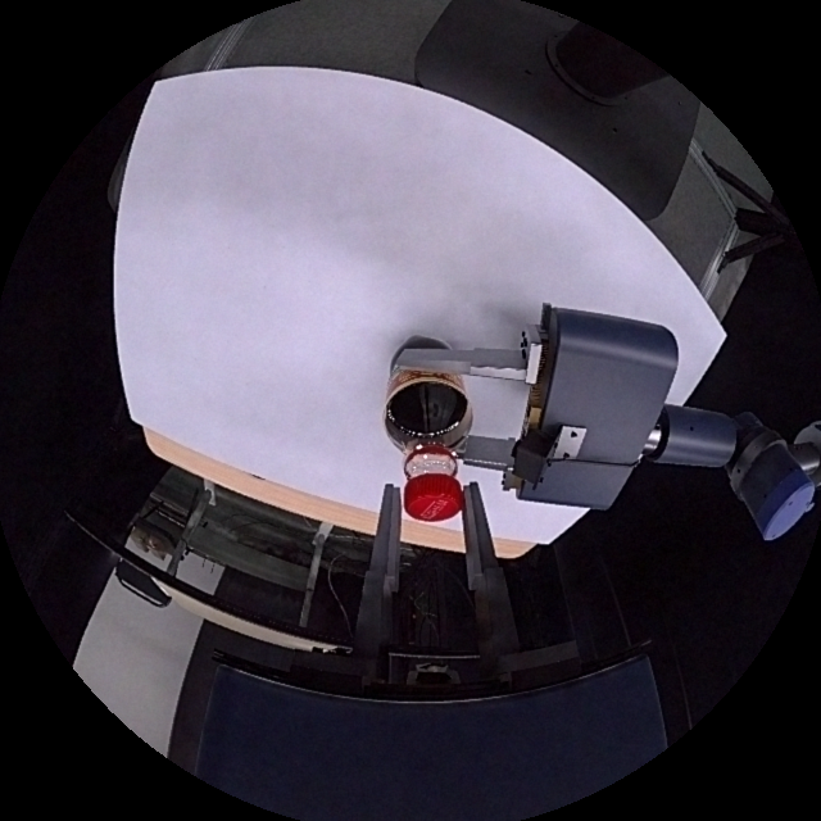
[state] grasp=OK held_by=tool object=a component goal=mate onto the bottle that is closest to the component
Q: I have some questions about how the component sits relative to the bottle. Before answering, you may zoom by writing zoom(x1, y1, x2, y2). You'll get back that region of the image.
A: zoom(360, 410, 490, 540)
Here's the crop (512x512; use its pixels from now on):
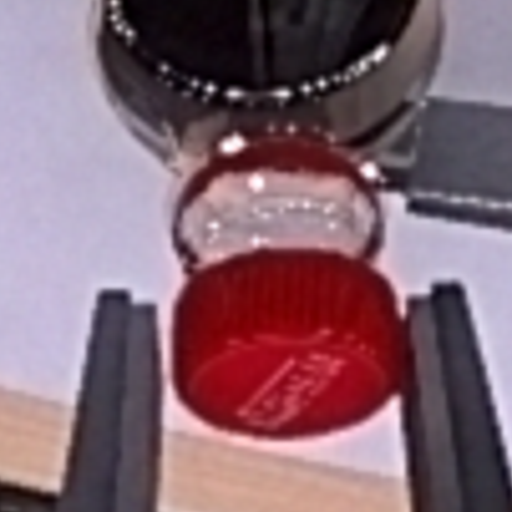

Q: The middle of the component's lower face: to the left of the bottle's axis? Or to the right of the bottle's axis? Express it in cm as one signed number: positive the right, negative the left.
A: +0.03

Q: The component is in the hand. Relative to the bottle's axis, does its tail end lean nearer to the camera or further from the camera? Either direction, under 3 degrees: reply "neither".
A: further

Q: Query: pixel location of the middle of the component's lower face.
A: [285, 311]

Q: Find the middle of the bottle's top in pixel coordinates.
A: [282, 300]

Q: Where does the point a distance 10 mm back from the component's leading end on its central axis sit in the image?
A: [287, 375]

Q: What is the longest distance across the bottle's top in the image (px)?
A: 187 px

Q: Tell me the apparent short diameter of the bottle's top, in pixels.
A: 119 px

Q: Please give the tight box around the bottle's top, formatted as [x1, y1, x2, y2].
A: [188, 237, 374, 356]

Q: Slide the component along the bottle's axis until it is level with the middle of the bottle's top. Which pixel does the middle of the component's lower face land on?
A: [284, 291]

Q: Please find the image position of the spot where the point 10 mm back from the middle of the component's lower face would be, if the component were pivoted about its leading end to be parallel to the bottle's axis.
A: [289, 371]
